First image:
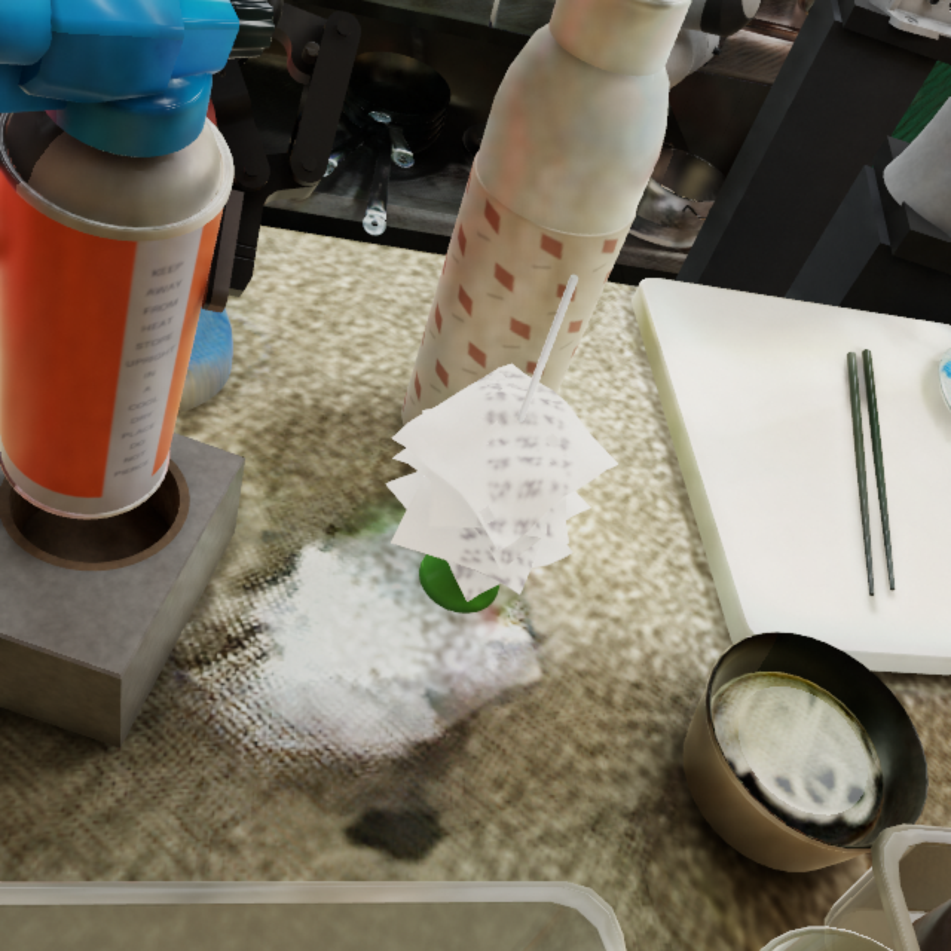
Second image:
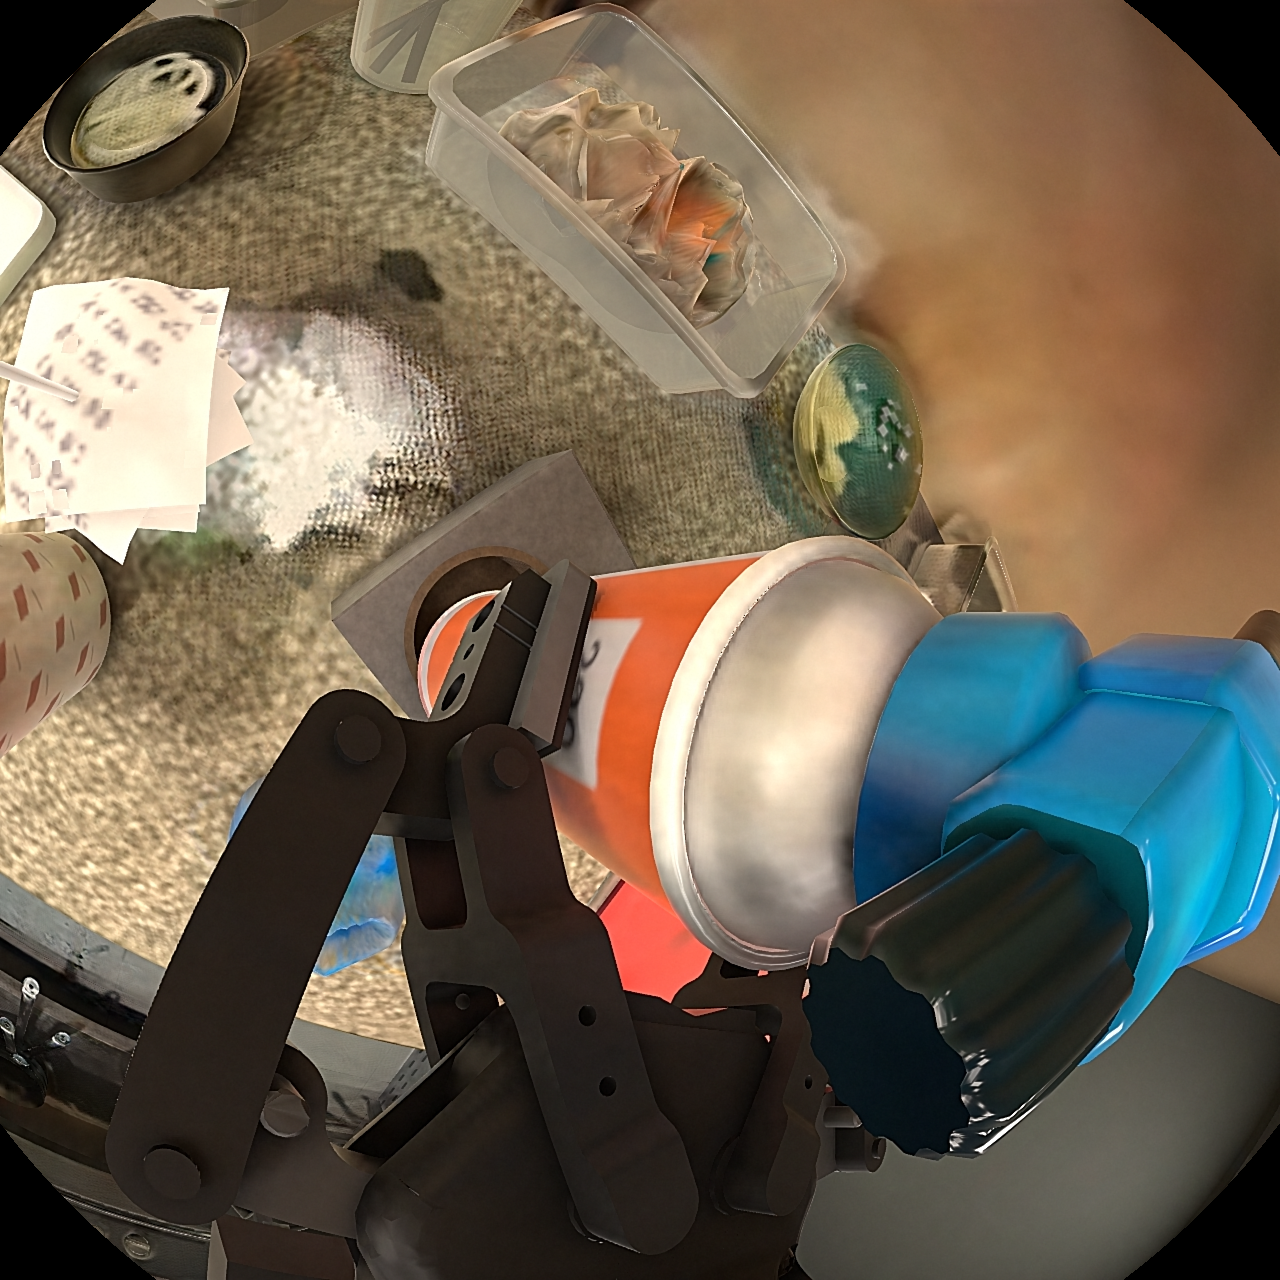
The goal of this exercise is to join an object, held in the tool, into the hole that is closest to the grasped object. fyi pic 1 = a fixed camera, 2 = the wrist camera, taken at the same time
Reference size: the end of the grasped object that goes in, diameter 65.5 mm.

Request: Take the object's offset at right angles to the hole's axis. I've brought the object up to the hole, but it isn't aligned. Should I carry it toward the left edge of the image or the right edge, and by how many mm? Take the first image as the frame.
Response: The right edge, 4 mm
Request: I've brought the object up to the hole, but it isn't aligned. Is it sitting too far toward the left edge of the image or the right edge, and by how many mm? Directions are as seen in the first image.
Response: The left edge, 4 mm
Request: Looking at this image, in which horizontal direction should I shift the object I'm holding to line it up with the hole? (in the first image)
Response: To the right.
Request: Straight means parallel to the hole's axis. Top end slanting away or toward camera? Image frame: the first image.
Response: toward
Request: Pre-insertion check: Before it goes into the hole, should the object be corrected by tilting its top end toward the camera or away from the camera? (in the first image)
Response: Its top end should be tilted 9° away from the camera.
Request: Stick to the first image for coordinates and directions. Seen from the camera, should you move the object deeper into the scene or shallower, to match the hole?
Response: Shallower
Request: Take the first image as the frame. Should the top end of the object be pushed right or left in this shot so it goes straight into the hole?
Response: Left.
